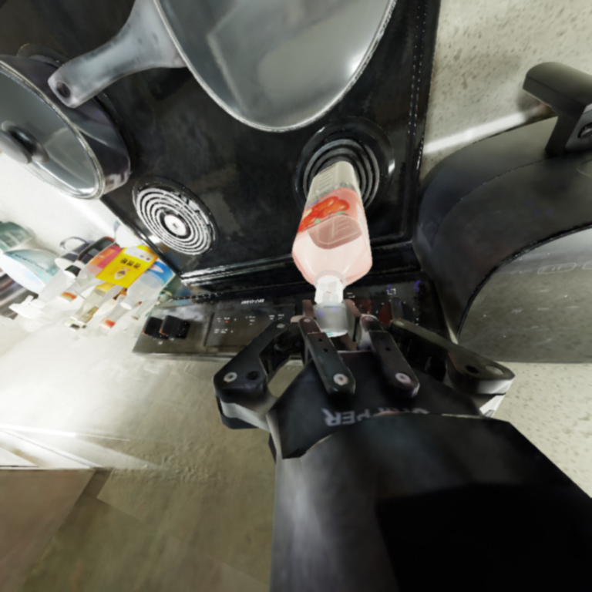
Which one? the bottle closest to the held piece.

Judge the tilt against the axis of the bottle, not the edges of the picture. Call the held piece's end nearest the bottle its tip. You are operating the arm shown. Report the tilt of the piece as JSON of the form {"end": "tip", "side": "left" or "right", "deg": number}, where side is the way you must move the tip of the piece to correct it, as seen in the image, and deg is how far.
{"end": "tip", "side": "right", "deg": 9}

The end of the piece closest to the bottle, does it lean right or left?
It leans left.

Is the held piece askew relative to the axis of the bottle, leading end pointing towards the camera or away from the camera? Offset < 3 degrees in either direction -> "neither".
Towards

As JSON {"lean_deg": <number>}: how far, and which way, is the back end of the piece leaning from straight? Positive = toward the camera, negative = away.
{"lean_deg": -16}
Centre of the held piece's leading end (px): [327, 308]
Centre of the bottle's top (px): [328, 300]
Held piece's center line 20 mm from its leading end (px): [329, 329]
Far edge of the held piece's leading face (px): [326, 314]
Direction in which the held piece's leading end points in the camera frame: [-0.03, -0.90, 0.43]
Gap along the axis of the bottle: 9.4 mm
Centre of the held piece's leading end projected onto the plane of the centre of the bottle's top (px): [328, 300]
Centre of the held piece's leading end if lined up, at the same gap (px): [327, 308]
